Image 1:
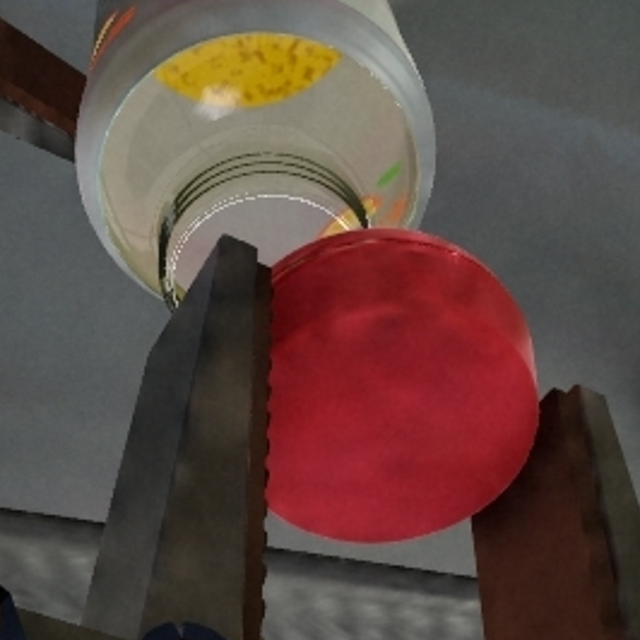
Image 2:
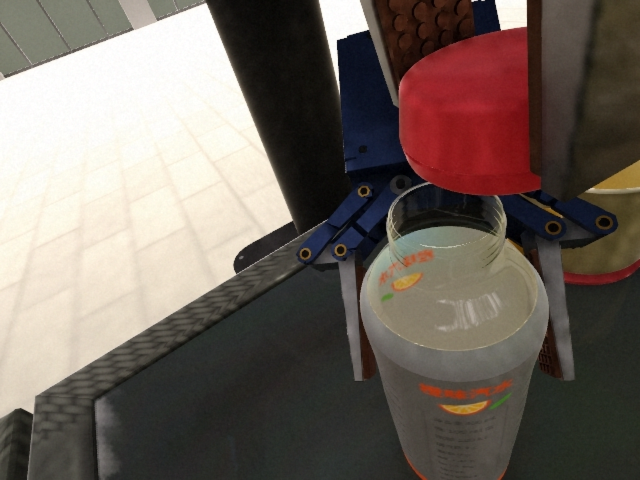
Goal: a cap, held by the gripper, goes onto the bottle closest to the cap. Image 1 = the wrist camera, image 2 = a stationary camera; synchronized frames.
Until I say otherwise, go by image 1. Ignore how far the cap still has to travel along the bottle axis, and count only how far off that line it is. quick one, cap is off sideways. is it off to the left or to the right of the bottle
to the right
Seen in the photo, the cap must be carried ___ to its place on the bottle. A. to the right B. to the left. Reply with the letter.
B
